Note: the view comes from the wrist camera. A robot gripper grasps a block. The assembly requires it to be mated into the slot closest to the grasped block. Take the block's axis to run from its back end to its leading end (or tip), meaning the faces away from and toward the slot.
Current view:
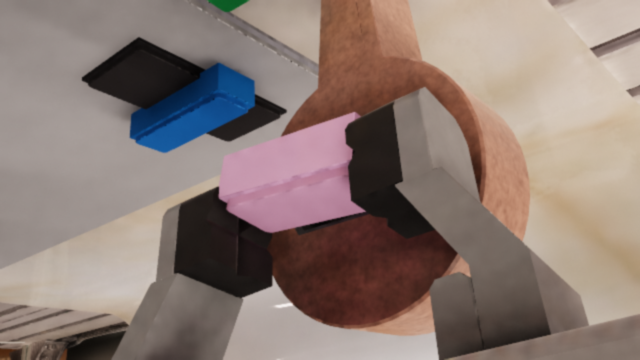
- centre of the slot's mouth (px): [355, 185]
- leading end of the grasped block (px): [331, 196]
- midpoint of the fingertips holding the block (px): [303, 161]
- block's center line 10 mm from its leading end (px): [300, 176]
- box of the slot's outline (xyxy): [297, 133, 425, 232]
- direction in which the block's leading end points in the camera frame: [0.60, 0.42, 0.69]
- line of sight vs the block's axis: 44.7 degrees
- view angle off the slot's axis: 41.2 degrees
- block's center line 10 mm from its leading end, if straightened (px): [297, 184]
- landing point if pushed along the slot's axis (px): [359, 207]

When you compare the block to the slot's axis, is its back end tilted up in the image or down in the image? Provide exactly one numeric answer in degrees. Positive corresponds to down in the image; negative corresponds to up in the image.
-9.8

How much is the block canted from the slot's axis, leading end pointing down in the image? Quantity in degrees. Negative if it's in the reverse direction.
+9.8

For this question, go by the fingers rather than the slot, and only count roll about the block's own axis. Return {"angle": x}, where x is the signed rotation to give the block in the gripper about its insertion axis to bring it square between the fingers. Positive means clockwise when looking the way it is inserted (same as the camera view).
{"angle": -8.9}

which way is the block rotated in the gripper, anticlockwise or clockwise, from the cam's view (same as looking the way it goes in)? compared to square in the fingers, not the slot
clockwise

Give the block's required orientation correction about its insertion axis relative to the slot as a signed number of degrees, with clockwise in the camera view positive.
-2.1°

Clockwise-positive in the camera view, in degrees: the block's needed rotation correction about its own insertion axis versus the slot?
-2.1°
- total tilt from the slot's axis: 9.9 degrees
